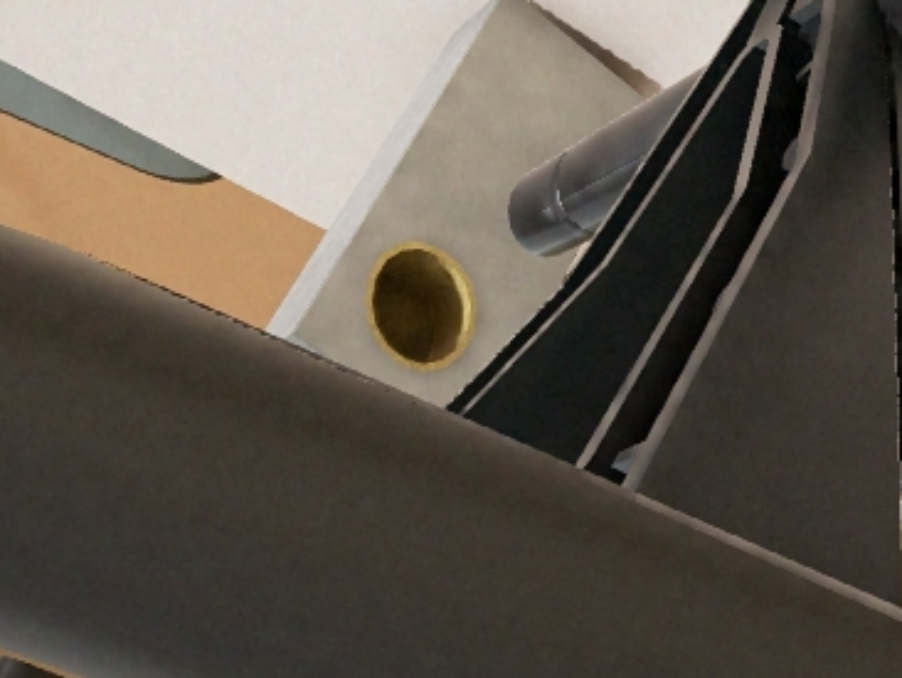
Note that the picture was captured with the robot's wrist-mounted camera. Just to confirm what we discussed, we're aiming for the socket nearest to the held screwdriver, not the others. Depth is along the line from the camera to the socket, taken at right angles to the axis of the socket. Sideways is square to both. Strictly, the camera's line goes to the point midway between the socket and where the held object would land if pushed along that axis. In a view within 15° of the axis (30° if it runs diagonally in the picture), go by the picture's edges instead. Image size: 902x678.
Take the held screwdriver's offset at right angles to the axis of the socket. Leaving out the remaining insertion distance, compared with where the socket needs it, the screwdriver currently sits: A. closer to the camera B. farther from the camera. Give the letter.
B
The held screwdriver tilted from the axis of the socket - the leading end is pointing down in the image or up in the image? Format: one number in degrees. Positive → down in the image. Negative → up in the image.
-3
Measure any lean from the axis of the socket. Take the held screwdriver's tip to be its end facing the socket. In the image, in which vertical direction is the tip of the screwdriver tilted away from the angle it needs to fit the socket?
Up
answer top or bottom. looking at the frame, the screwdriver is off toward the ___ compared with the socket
top
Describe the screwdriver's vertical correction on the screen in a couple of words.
Move it down
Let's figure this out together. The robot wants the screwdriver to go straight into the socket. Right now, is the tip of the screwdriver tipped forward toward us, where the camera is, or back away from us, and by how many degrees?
Back away from us, 9 degrees.
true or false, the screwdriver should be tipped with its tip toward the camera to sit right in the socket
true
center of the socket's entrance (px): [421, 305]
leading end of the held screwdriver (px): [542, 215]
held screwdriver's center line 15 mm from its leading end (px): [600, 183]
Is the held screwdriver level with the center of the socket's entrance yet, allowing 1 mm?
no
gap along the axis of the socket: 28.8 mm
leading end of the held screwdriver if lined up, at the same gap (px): [532, 232]
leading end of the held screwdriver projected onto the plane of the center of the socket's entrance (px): [430, 289]
